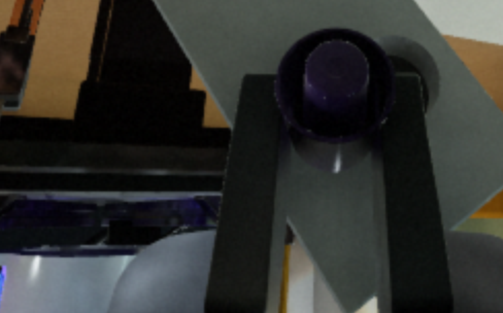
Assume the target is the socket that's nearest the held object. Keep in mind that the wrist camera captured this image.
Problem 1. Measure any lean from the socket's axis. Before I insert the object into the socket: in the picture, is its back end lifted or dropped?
Lifted

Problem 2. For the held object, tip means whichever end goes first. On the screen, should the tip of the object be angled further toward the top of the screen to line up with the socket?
Yes

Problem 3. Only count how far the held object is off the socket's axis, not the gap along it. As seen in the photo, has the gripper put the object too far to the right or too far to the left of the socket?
It has put it too far to the left.

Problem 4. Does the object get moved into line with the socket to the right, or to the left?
right

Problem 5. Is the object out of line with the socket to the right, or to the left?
left

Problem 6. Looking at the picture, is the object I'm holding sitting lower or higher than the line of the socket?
lower

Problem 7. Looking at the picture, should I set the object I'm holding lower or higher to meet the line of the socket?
higher

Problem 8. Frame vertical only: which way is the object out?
Toward the bottom
